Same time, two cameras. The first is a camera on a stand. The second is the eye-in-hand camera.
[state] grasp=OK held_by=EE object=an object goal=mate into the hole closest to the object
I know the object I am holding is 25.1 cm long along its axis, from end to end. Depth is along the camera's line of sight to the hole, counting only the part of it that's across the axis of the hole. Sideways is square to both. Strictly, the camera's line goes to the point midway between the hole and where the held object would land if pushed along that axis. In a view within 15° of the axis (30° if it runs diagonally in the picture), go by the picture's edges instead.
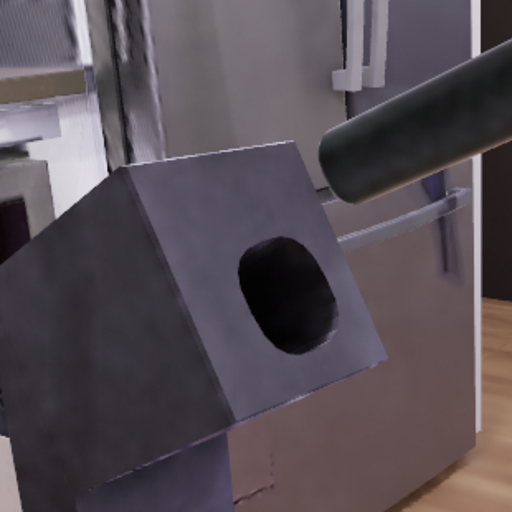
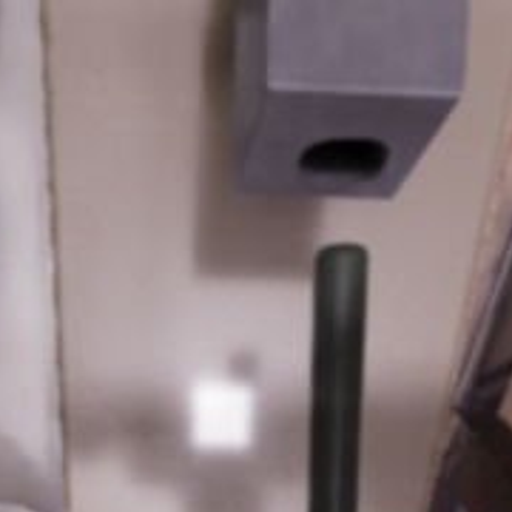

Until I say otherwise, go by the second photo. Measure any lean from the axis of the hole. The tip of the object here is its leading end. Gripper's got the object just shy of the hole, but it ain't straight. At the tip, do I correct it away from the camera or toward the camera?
Away

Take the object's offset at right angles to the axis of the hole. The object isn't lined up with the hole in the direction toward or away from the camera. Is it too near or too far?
Too near
